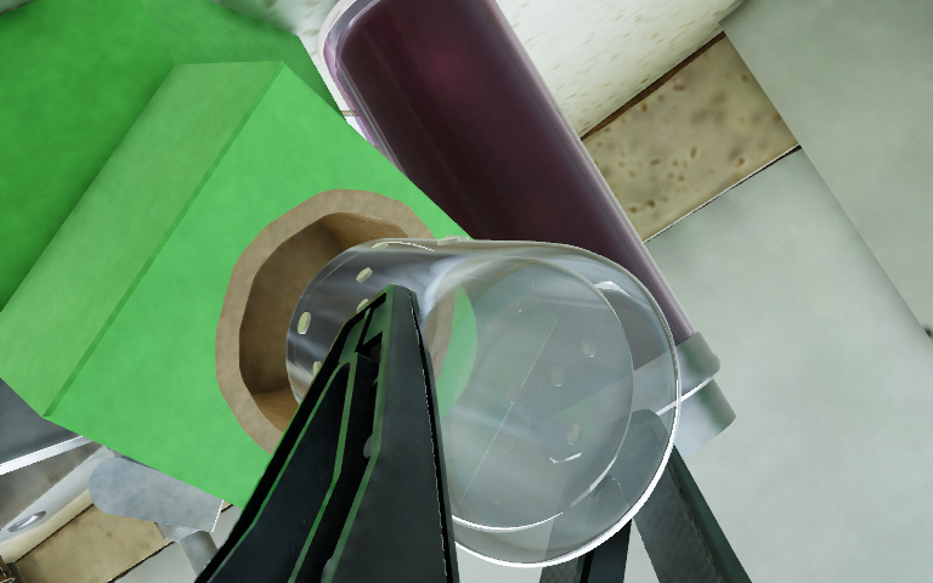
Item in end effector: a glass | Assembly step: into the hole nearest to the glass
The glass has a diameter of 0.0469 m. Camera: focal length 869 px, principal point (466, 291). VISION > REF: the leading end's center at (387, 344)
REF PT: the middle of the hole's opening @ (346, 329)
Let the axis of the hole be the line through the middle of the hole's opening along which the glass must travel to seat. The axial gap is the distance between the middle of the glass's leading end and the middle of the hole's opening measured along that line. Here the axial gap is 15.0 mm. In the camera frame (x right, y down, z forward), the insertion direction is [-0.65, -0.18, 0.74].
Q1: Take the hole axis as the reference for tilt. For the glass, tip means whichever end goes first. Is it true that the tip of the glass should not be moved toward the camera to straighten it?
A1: No
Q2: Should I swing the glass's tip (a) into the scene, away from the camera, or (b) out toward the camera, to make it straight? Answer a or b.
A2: b
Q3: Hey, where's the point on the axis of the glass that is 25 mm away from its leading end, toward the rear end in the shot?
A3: (443, 366)
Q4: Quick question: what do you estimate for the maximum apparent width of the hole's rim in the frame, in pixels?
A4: 236
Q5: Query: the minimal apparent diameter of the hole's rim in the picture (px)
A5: 190
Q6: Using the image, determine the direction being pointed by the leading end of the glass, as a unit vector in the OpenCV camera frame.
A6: [-0.47, -0.10, 0.88]
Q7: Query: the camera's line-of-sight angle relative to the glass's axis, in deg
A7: 25
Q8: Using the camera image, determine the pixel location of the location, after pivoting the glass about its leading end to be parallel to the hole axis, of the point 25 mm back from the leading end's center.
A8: (469, 375)
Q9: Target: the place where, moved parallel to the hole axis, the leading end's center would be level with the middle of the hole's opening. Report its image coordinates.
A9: (346, 329)
